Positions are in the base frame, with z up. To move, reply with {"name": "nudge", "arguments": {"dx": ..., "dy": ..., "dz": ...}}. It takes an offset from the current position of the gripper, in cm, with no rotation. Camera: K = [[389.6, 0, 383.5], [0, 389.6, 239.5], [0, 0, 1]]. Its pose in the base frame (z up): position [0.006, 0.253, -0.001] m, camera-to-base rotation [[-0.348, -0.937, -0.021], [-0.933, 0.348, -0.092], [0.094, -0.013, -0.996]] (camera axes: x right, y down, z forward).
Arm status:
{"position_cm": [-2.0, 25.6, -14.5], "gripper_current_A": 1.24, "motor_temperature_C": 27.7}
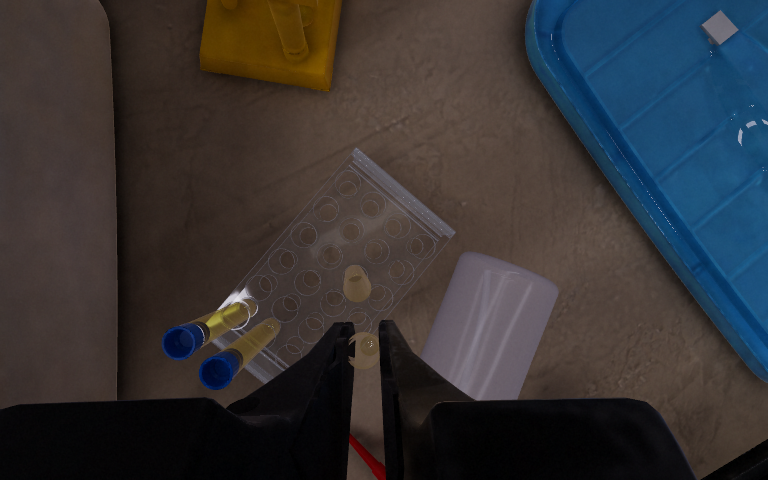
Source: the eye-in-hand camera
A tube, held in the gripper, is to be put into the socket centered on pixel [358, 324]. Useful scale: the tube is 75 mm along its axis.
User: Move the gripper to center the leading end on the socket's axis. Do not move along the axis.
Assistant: {"name": "nudge", "arguments": {"dx": 1.0, "dy": 0.2, "dz": 0.0}}
